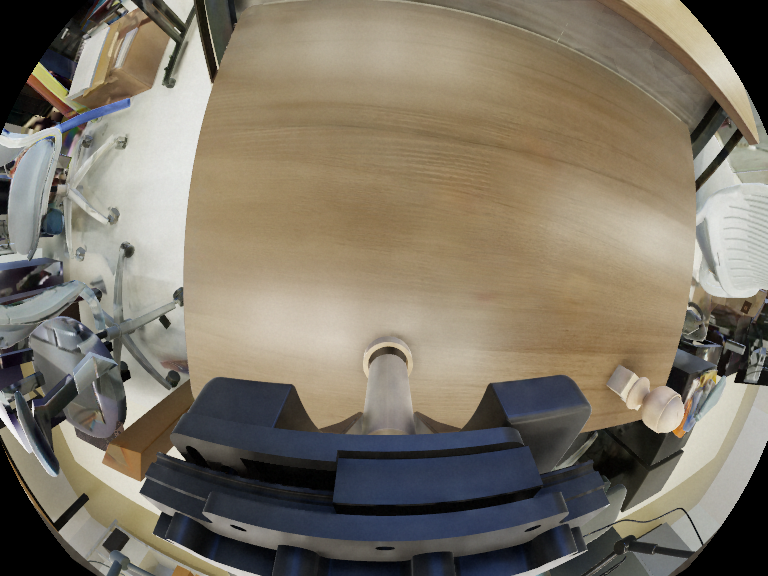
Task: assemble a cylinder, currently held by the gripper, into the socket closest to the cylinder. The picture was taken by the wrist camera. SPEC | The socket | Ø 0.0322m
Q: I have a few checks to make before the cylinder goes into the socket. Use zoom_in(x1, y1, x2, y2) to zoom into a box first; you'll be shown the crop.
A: zoom_in(300, 310, 450, 460)
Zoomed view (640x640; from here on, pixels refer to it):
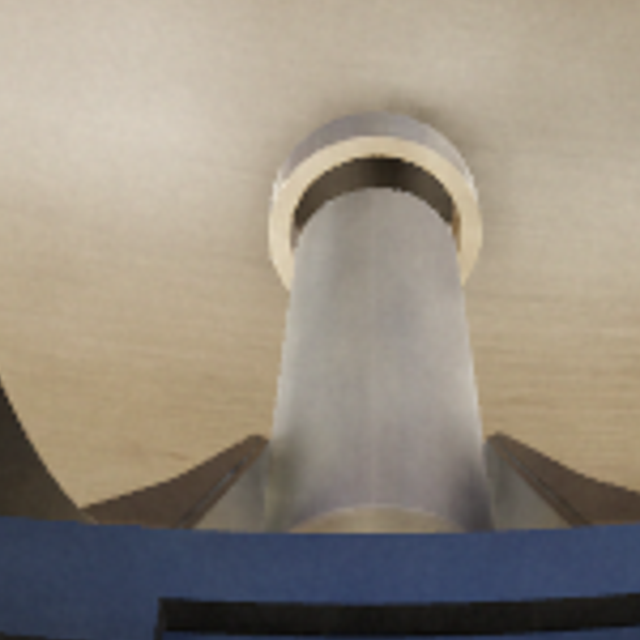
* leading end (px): x=376, y=259
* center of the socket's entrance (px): x=375, y=235
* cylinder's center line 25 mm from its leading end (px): x=377, y=329
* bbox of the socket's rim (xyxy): [289, 155, 461, 310]
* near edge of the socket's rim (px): x=370, y=155
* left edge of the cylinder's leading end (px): x=295, y=263
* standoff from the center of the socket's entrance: 10.4 mm
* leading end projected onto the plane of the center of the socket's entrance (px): x=374, y=236
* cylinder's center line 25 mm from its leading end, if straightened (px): x=380, y=323

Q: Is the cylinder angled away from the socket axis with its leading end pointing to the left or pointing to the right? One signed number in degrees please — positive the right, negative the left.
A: 1

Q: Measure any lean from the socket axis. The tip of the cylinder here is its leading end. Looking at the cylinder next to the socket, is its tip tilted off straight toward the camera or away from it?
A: Its tip is tilted off toward the camera.

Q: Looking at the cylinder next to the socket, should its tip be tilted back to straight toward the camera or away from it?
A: Its tip should be tilted back away from the camera.

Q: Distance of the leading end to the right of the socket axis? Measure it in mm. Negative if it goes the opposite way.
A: -0.1

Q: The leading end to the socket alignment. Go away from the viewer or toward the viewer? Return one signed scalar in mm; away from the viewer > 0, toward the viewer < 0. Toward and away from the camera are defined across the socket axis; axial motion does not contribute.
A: -0.1
